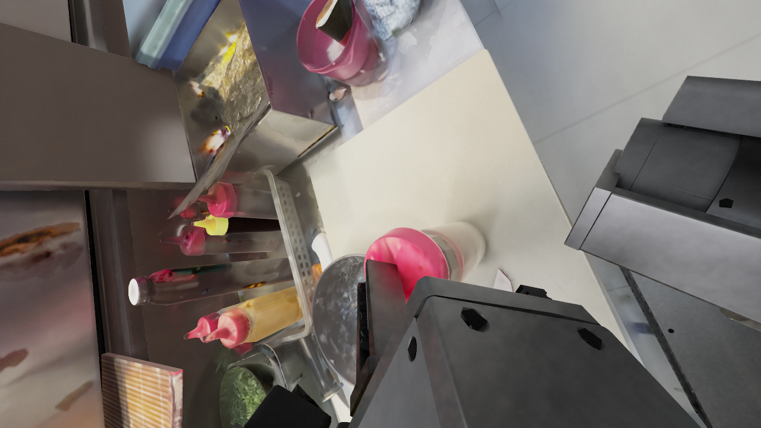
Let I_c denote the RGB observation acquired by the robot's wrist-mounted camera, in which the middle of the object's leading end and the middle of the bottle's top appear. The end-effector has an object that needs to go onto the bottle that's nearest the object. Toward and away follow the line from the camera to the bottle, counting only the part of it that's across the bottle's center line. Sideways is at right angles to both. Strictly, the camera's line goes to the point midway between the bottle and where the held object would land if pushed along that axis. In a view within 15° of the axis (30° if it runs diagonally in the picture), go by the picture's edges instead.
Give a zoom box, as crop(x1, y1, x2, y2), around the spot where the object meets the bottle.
crop(360, 200, 500, 340)
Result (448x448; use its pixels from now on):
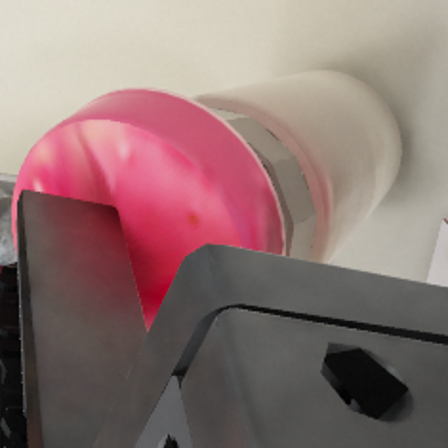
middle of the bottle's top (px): [179, 225]
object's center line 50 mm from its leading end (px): [21, 313]
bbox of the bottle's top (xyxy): [80, 110, 291, 341]
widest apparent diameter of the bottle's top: 236 px
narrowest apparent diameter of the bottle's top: 206 px
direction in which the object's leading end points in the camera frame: [0.58, -0.20, 0.79]
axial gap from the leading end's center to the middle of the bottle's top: 9.3 mm
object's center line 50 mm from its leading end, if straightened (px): [35, 258]
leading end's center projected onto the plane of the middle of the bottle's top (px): [175, 210]
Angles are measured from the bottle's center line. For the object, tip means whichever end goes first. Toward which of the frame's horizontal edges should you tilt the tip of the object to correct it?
Toward the bottom edge
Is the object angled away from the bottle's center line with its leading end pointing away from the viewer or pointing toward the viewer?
toward
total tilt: 13°
